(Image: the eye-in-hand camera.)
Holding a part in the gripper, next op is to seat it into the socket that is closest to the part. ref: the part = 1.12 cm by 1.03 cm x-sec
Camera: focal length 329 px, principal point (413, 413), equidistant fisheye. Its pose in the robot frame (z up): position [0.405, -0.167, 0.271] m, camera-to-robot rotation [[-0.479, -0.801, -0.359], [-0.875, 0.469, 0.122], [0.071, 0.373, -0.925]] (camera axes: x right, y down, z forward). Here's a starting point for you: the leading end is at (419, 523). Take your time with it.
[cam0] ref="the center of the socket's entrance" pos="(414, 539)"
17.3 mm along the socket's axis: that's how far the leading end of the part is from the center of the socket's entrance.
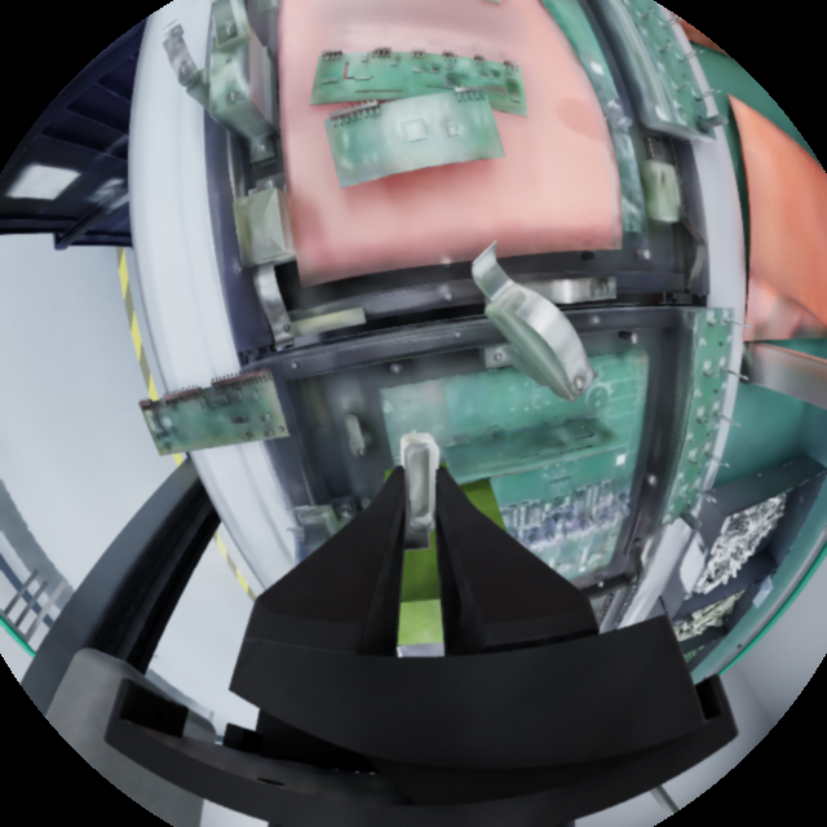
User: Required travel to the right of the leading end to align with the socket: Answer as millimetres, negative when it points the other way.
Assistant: -3.4
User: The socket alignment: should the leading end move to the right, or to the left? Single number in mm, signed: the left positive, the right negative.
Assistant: 3.4
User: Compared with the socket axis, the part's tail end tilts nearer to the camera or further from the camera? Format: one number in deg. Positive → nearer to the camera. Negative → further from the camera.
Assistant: -3.0
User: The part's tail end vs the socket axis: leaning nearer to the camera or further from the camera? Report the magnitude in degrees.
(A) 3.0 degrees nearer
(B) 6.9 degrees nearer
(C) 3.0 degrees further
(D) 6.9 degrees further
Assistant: C
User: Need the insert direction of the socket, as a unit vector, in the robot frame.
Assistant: [-0.94, 0.34, 0.00]
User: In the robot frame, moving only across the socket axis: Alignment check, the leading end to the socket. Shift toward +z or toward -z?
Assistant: -z
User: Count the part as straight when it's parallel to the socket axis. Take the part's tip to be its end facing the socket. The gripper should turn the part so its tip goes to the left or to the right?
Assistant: So the tip goes to the right.
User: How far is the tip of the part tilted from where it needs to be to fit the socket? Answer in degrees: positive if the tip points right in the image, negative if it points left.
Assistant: -8.6°
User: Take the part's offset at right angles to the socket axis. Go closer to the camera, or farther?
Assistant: Farther.
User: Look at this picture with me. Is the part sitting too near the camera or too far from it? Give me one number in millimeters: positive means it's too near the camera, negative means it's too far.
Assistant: +9.8 mm
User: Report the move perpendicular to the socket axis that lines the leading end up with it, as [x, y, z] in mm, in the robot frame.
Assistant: [1.3, 3.7, -9.6]
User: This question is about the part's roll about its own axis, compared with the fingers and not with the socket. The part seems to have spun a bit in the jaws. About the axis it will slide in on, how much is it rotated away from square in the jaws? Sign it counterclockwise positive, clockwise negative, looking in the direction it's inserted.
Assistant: 9.5°
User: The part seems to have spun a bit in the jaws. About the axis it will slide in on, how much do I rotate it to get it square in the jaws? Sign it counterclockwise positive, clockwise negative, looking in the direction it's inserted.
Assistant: -9.5°
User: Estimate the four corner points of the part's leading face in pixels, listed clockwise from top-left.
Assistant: (403, 517), (430, 514), (435, 530), (407, 533)
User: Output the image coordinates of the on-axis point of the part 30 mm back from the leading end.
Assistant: (419, 453)
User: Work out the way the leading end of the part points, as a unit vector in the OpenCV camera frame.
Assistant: [0.01, 0.95, 0.32]
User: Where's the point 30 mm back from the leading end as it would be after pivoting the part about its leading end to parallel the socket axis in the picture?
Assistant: (406, 457)
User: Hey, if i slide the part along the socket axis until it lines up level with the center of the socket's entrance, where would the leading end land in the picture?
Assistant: (425, 553)
